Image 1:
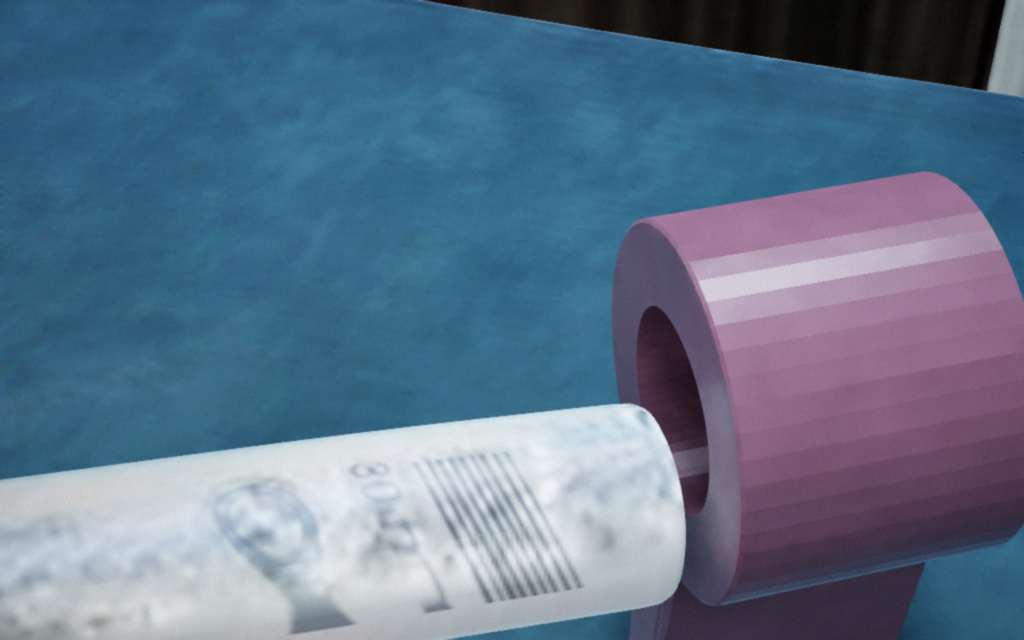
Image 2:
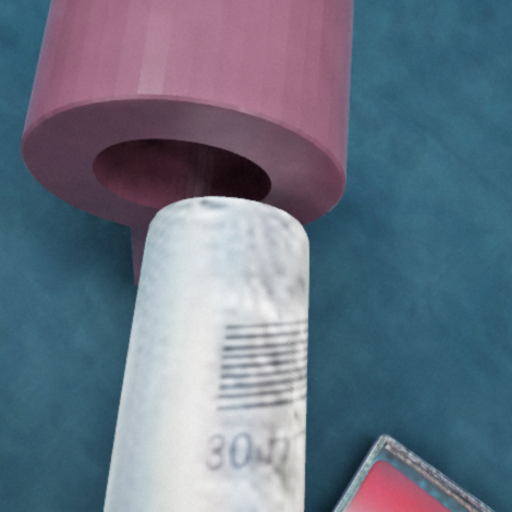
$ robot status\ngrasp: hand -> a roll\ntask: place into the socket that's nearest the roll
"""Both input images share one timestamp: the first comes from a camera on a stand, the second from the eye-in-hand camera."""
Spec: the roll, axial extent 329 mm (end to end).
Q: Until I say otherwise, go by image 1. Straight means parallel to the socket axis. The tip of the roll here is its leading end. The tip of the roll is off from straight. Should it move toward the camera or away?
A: toward
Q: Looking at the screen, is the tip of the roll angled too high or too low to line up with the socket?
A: Too low
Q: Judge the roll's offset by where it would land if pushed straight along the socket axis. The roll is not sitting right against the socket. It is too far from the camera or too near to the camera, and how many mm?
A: Too near to the camera, by 1 mm.
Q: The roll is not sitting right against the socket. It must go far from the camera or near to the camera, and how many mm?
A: Far from the camera, by 1 mm.
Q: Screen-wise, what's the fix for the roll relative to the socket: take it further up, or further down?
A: Take it further up on the screen.
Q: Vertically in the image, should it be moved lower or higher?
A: Higher
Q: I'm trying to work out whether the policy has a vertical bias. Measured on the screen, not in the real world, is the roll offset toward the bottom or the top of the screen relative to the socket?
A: Bottom
